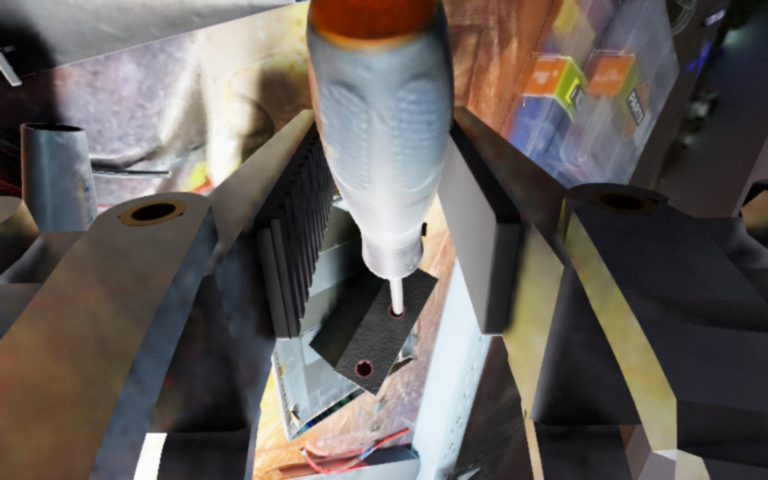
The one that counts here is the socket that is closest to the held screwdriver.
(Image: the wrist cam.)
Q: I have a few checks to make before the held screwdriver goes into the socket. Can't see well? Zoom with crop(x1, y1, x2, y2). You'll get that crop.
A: crop(350, 270, 450, 370)
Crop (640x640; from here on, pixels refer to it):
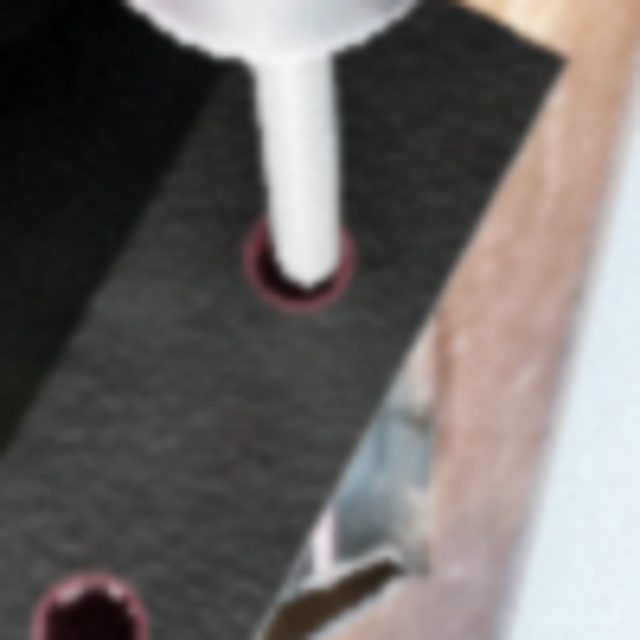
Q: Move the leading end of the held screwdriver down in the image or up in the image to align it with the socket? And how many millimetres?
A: Up, 2.1 mm
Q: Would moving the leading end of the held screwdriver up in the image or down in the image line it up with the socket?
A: Up
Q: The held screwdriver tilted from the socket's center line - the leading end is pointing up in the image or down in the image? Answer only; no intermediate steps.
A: Down
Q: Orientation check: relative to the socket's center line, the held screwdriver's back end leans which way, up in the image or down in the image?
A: Up
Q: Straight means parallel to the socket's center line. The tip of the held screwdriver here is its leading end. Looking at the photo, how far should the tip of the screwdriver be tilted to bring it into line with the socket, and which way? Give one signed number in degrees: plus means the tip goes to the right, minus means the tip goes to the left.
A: -3°
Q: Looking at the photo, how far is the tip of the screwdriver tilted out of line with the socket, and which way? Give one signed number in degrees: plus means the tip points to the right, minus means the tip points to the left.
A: 3°
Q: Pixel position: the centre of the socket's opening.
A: [299, 256]
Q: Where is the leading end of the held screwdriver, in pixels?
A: [309, 276]
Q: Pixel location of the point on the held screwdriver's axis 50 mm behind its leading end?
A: [301, 69]
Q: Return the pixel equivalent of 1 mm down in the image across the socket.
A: 11.4
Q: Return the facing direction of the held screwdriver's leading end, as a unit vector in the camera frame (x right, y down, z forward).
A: [0.04, 0.45, 0.89]
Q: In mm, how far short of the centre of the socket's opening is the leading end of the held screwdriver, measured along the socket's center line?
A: Hard to tell when looking along the axis: probably 0 to 7 mm. A look from the side would settle it.
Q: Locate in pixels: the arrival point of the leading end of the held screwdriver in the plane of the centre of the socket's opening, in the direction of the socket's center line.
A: [308, 280]
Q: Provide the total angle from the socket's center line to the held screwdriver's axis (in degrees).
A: 8 degrees
